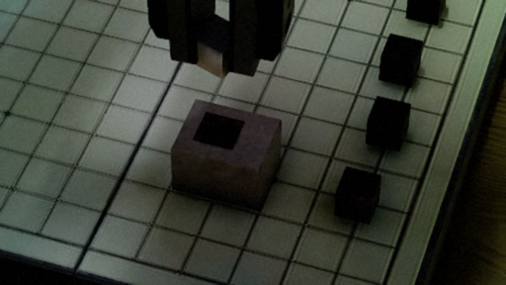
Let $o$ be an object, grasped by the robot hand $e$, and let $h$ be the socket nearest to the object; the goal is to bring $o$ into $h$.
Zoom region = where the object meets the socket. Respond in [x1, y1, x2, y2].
[120, 0, 330, 210]
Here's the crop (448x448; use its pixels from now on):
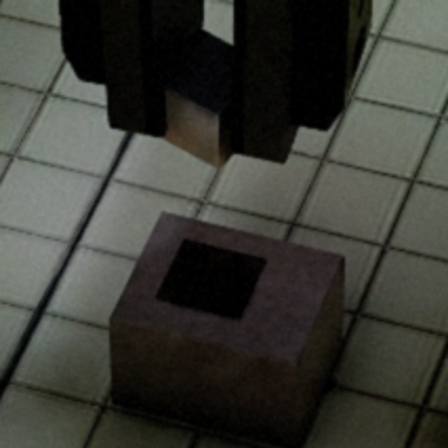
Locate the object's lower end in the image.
(209, 125)
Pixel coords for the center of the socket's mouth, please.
(211, 279)
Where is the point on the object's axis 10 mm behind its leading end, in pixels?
(208, 74)
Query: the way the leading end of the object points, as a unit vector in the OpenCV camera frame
[-0.01, 0.62, 0.79]
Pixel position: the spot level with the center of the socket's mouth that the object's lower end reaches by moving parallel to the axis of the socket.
(209, 280)
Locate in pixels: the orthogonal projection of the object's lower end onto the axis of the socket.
(210, 124)
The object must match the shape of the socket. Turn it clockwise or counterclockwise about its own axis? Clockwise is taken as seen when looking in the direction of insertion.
counterclockwise
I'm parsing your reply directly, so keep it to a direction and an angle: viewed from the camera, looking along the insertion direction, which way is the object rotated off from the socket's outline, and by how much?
clockwise 17°
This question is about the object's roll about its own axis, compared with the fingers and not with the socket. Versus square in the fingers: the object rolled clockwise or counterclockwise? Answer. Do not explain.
clockwise
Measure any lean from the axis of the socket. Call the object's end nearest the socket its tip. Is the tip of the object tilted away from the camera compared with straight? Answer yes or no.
yes
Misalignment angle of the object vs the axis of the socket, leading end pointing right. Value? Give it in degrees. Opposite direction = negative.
0
